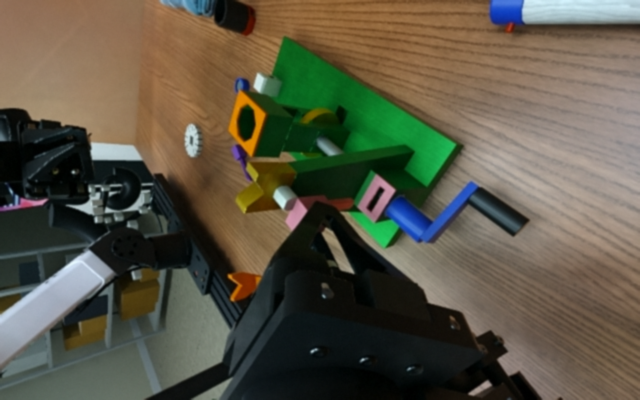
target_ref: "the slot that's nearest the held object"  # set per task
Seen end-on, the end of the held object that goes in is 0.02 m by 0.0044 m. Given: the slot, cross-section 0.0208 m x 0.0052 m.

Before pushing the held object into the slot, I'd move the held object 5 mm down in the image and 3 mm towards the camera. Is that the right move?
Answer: No. That move goes the wrong way. Twist the held object 3° counterclockwise, as seen from its back end. Move the held object 5 mm up in the image and 3 mm towards the camera. Then push it straight in.
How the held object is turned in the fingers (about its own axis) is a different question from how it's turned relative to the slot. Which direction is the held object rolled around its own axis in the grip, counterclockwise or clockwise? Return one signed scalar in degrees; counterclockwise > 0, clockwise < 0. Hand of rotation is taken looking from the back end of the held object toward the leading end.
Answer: 2
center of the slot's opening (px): (375, 199)
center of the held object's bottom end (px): (347, 210)
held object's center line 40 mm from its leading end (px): (303, 216)
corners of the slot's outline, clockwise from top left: (379, 185), (384, 190), (371, 212), (366, 207)
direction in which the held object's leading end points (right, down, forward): [0.73, -0.07, 0.68]
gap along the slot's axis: 30 mm
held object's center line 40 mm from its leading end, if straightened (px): (304, 216)
